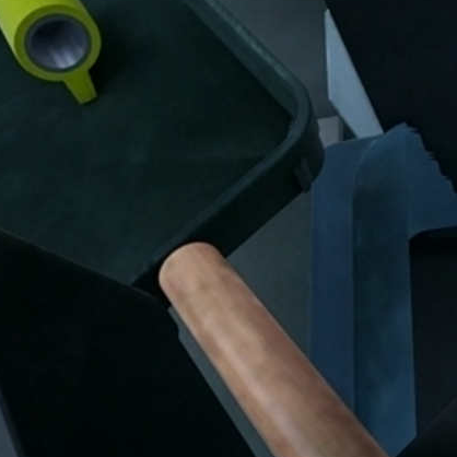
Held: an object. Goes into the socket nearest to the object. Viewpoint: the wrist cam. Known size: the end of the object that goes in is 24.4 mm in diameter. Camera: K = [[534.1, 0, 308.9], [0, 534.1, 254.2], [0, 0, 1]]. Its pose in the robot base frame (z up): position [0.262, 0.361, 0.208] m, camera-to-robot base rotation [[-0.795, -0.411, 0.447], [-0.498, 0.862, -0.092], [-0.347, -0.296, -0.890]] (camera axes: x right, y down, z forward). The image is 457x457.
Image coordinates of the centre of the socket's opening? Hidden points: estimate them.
[59, 44]
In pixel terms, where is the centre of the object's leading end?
[187, 266]
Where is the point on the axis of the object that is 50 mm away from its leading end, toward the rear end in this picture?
[260, 363]
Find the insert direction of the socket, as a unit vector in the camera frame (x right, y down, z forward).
[-0.54, -0.72, 0.45]
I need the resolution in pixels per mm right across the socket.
2.1
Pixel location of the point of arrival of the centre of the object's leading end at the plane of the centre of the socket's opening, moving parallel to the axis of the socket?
[57, 48]
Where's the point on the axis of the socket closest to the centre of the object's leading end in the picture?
[191, 261]
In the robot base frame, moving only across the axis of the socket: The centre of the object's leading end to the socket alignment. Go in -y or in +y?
-y
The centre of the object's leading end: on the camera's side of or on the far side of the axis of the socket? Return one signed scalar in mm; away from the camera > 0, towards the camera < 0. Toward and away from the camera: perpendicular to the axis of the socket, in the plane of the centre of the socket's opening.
1.6
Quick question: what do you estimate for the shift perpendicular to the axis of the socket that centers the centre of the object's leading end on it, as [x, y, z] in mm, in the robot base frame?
[-0.9, -2.1, 0.9]
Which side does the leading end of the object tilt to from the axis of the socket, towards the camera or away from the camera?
away
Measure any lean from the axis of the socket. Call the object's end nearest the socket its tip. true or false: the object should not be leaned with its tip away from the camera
true
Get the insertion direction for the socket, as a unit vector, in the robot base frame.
[0.92, -0.39, 0.00]
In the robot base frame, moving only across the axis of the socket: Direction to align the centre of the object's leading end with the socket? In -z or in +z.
+z
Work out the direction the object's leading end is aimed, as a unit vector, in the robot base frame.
[0.95, -0.28, -0.10]
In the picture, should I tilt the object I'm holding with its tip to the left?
No
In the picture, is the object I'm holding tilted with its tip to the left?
Yes
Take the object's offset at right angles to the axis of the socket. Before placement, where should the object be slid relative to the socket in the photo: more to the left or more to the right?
It should be slid more to the right.
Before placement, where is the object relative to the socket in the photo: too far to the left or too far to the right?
It's too far to the left.
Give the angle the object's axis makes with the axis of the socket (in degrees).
9 deg
